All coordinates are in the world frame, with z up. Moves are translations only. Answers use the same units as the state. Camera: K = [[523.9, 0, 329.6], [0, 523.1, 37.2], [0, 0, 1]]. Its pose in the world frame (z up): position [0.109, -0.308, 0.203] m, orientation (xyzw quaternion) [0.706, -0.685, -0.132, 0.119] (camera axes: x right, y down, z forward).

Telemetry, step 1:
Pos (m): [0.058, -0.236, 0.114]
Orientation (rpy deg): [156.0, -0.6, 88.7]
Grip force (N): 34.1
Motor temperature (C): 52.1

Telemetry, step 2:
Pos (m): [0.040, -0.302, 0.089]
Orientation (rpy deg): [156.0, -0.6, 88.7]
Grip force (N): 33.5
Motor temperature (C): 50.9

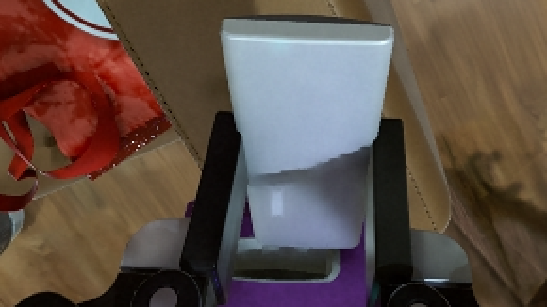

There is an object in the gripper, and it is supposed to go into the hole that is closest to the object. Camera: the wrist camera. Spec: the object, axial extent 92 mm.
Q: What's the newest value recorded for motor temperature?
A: 50.9 C
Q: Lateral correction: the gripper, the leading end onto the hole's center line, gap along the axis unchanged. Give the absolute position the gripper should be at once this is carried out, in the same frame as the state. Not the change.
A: [0.038, -0.291, 0.094]
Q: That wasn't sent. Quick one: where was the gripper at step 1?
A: [0.058, -0.236, 0.114]
